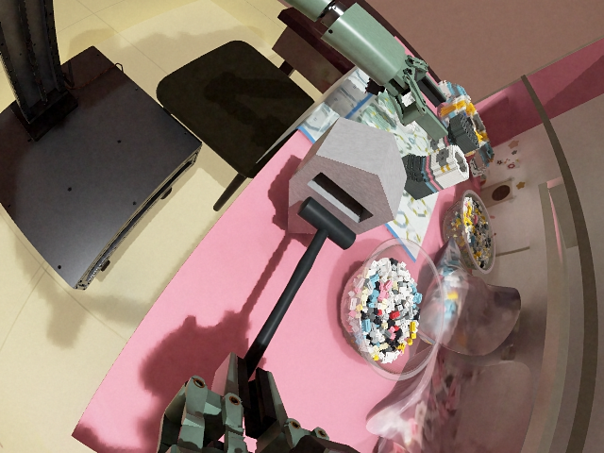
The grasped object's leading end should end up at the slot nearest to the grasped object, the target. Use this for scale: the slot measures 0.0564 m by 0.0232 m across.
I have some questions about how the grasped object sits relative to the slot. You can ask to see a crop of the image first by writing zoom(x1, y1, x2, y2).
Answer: zoom(150, 100, 480, 430)
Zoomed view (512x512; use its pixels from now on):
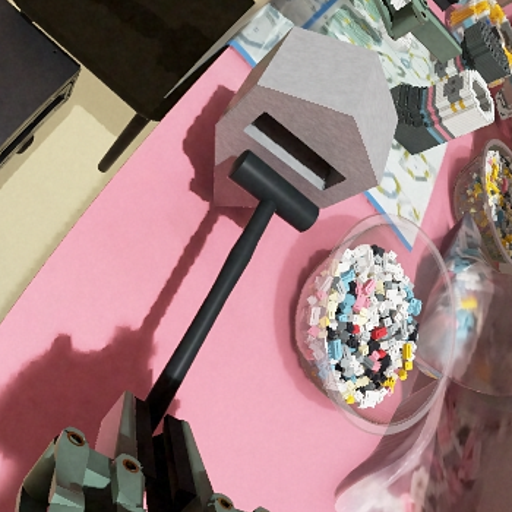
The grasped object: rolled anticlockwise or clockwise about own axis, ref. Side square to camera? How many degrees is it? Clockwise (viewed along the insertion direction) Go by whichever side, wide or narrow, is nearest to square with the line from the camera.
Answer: clockwise, 21°
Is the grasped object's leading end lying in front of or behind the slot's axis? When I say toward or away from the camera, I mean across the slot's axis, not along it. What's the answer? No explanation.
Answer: behind
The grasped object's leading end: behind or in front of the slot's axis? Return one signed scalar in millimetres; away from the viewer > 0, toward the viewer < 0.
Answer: 17
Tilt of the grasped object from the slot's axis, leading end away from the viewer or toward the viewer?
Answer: toward
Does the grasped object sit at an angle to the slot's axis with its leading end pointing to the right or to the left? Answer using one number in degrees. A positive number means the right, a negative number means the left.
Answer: 2
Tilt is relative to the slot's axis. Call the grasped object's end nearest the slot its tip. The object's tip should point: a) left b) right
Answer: a
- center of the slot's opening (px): (295, 154)
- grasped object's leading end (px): (281, 178)
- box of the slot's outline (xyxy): [242, 111, 348, 191]
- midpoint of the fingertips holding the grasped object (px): (145, 427)
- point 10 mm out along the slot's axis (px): (288, 168)
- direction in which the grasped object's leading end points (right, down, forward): [0.46, -0.78, 0.42]
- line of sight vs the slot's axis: 52°
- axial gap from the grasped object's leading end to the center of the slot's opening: 7 mm
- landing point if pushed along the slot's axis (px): (286, 169)
